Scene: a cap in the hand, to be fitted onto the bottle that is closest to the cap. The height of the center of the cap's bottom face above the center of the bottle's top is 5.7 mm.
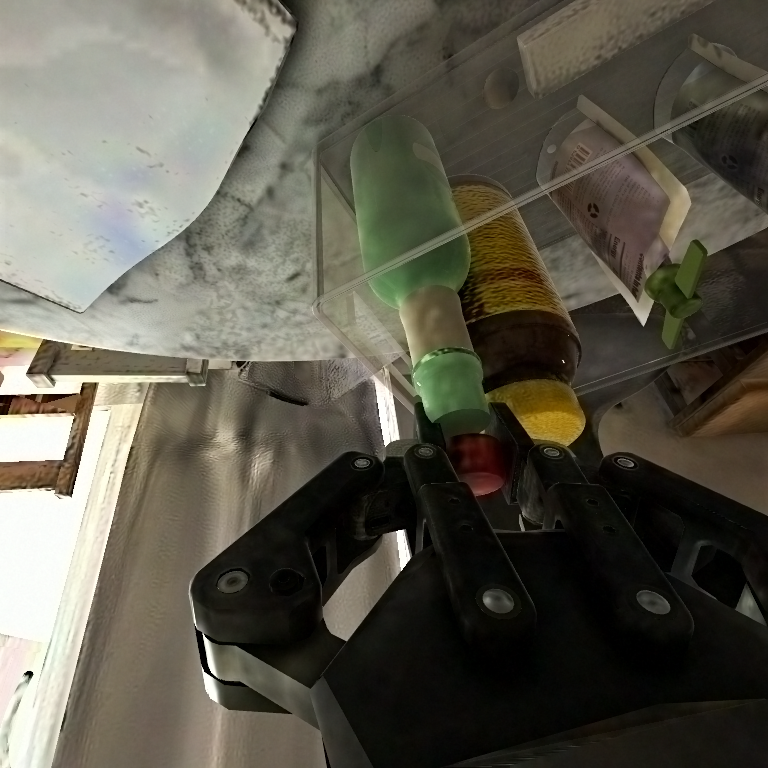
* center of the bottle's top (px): (460, 425)
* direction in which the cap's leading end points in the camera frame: [-0.03, -0.82, 0.58]
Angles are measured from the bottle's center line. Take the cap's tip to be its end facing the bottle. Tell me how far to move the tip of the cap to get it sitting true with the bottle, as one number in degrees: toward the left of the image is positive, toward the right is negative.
5°
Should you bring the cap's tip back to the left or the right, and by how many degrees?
The left, 5°
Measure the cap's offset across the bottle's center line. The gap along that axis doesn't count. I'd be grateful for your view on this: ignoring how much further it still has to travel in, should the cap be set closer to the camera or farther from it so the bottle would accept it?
closer
